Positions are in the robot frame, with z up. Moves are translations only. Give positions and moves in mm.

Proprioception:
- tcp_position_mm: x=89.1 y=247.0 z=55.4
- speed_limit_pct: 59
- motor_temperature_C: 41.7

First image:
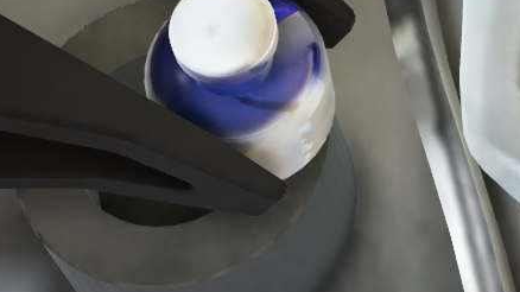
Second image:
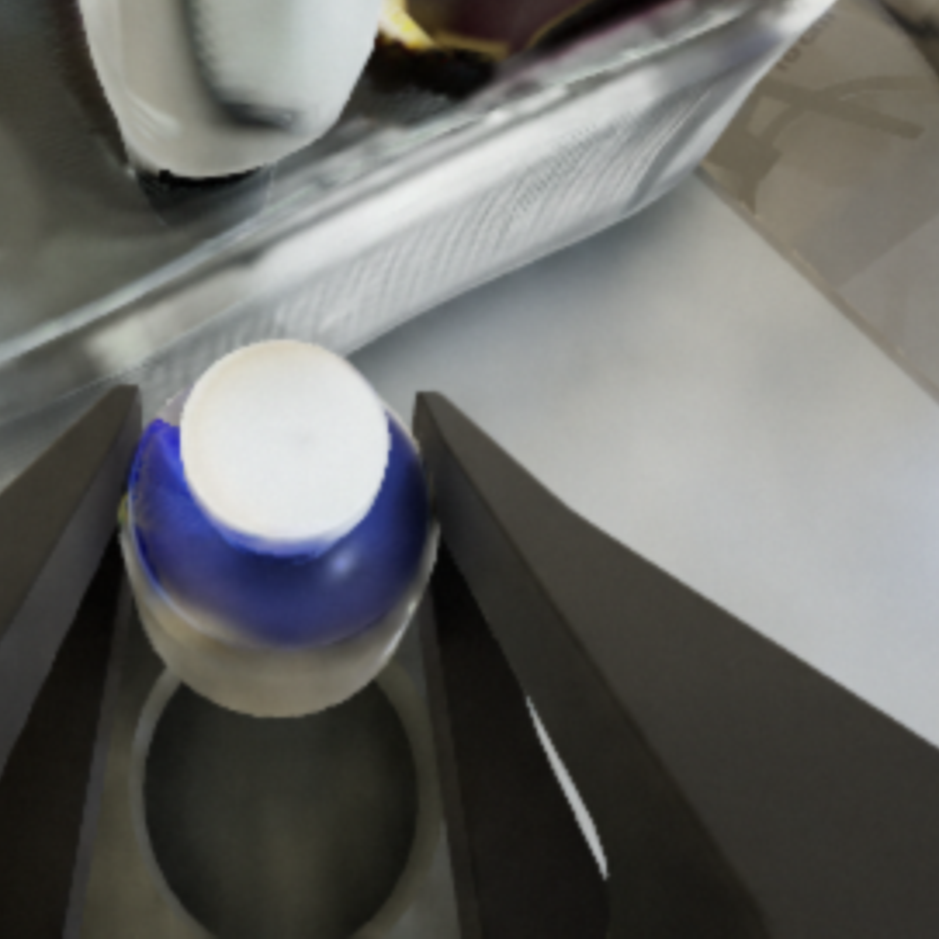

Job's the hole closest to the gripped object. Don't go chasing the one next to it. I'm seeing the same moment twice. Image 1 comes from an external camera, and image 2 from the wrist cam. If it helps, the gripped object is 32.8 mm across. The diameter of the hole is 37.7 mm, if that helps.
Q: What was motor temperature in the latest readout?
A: 41.7 C
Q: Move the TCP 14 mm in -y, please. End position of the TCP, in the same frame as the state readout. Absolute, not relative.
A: x=89.1 y=233.0 z=55.4
